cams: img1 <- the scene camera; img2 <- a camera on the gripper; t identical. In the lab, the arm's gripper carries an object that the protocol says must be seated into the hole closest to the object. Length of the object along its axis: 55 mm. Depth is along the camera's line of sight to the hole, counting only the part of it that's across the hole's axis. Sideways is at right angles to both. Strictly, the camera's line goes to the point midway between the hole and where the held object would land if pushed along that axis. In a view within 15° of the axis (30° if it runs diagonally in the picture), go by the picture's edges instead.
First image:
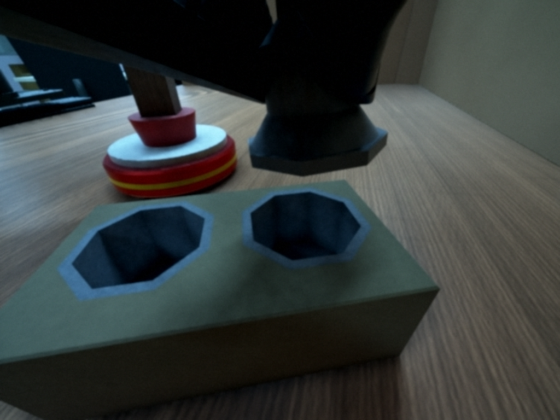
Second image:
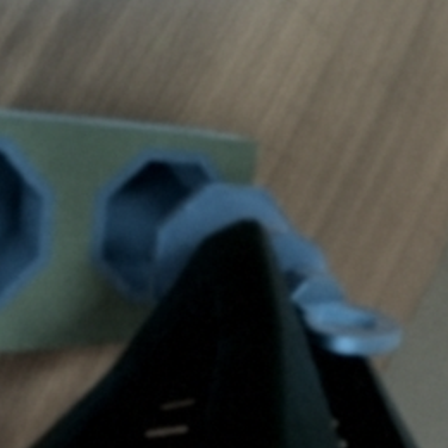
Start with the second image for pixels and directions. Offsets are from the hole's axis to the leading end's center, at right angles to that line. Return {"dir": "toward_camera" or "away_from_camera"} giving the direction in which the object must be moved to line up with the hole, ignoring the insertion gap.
{"dir": "toward_camera"}
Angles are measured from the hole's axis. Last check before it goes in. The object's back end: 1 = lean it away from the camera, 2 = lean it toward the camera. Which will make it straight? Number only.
1
